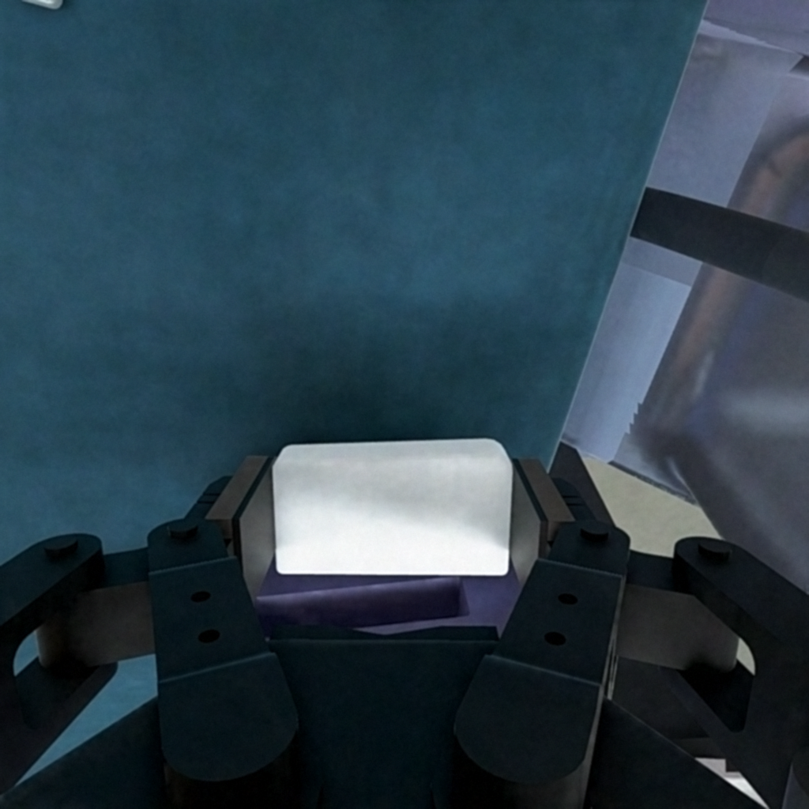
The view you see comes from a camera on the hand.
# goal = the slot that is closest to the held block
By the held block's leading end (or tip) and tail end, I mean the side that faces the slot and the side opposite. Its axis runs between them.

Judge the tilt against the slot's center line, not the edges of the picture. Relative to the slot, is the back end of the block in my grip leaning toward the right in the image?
Yes
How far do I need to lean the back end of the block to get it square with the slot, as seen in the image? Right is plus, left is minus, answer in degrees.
-1.8°
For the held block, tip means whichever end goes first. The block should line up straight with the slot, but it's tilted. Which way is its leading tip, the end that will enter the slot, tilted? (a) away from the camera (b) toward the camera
b
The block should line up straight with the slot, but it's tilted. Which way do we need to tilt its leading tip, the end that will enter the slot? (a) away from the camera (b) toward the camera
a
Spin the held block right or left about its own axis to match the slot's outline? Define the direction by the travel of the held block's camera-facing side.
right
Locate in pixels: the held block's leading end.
(392, 563)
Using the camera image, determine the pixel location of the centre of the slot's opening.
(360, 606)
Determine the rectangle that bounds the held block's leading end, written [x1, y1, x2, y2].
[276, 551, 508, 576]
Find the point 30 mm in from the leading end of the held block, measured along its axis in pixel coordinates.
(392, 449)
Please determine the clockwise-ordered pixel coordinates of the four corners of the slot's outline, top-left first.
(253, 597), (461, 575), (470, 615), (250, 640)
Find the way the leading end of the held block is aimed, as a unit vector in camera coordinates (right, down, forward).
[-0.01, 0.97, 0.25]
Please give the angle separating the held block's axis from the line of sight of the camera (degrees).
61.7°
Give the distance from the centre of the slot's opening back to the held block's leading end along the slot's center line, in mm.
16.9 mm
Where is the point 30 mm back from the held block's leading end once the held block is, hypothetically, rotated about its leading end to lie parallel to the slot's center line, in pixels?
(391, 477)
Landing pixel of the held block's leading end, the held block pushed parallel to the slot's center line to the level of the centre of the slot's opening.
(393, 603)
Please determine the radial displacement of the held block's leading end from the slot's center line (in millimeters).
8.7 mm
